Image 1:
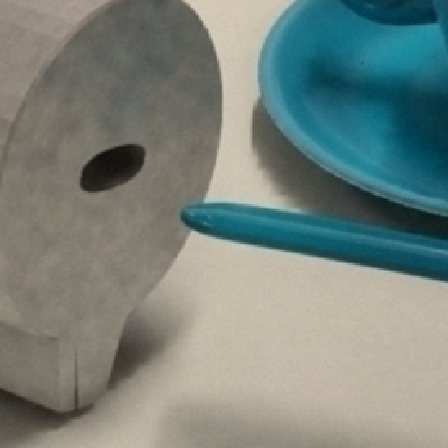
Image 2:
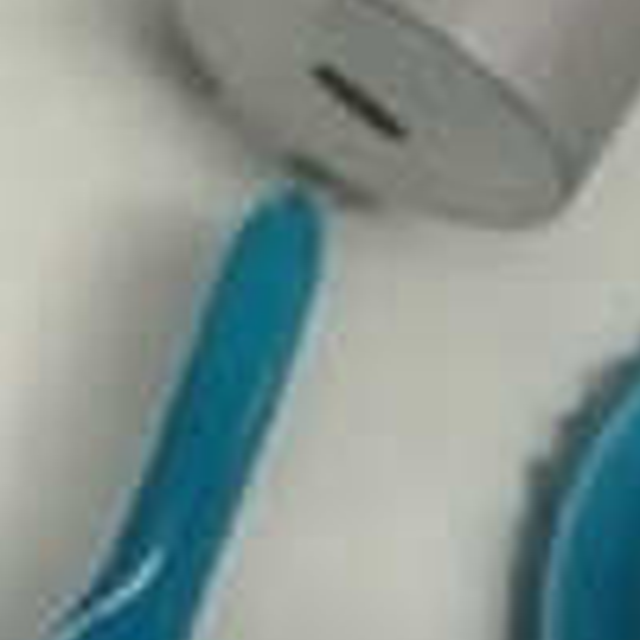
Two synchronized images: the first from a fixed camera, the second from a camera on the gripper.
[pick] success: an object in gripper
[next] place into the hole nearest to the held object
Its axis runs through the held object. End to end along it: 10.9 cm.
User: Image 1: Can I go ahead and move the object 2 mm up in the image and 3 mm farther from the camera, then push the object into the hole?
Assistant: No. That move goes the wrong way. Tilt the object's tail end 9.1 deg down in the image and 9.4 deg closer to the camera, pivoting on its leading end. Shift the object 2 mm up in the image and 3 mm closer to the camera. Then slide it straight in.

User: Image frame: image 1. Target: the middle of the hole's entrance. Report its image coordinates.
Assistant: (112, 168)

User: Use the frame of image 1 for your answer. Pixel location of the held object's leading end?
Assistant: (184, 212)

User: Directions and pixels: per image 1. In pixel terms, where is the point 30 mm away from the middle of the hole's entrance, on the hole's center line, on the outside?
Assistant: (281, 231)

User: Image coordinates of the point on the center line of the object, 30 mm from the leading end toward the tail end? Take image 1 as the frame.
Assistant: (381, 249)

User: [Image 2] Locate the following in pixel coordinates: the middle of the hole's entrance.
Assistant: (358, 103)

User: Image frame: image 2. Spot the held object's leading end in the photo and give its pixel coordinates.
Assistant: (299, 195)

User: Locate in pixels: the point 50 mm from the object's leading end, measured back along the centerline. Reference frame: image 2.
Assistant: (151, 591)

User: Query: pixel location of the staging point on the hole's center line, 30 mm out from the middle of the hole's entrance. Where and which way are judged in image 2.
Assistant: (218, 308)

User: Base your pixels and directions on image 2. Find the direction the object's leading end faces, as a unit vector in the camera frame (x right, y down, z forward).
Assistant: [0.38, -0.91, 0.18]

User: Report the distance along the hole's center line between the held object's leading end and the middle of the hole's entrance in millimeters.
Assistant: 12 mm

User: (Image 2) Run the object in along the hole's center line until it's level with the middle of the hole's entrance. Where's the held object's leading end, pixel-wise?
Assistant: (354, 114)

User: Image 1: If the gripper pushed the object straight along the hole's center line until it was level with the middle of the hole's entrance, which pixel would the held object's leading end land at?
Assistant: (117, 187)
